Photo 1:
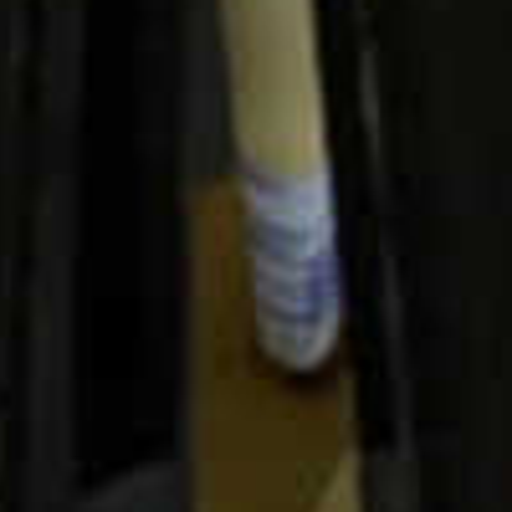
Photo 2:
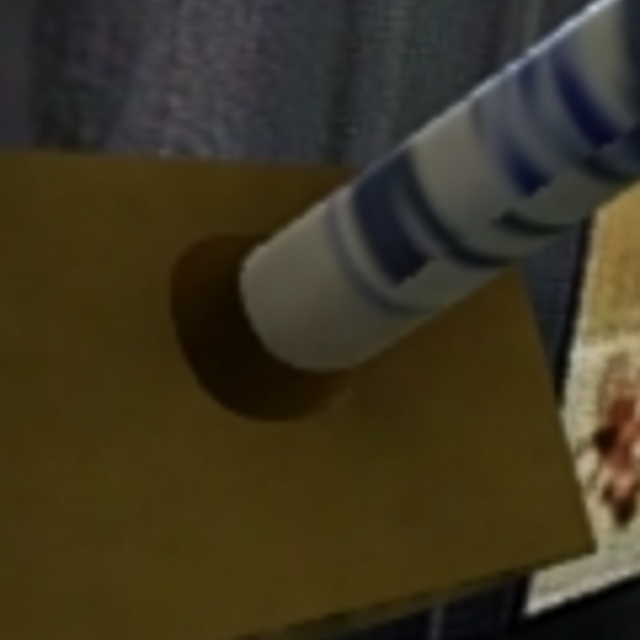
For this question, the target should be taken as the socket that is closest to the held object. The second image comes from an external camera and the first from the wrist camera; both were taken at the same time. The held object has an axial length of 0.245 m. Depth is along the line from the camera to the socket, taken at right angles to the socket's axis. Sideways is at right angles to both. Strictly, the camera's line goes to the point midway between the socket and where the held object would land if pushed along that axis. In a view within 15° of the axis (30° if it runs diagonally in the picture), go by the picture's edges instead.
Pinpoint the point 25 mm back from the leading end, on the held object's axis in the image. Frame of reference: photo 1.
(294, 272)

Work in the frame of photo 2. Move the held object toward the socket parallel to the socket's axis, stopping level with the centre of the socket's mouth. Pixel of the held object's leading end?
(267, 330)

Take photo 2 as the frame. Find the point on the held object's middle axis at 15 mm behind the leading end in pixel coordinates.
(506, 173)

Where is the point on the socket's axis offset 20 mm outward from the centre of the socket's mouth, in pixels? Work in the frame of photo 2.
(557, 188)

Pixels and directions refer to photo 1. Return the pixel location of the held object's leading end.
(298, 331)

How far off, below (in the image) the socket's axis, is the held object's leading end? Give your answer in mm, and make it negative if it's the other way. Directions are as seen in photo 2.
0.1

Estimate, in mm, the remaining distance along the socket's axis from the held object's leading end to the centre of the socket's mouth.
2.6 mm

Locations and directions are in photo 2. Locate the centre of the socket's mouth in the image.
(269, 325)

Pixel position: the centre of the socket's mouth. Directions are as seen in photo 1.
(302, 341)

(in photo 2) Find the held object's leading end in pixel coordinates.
(301, 313)

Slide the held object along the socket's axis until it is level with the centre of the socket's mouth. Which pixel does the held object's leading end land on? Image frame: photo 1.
(301, 338)

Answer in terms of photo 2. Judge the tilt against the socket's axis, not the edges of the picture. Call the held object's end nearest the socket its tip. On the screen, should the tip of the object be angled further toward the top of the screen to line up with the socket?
Yes

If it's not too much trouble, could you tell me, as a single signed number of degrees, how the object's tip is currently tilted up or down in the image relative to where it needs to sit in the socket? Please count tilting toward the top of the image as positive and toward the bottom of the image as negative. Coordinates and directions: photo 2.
-6°

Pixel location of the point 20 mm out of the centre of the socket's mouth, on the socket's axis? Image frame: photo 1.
(276, 282)

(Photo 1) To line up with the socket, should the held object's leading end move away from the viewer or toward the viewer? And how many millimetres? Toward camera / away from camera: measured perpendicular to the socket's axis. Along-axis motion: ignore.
0.3 mm toward
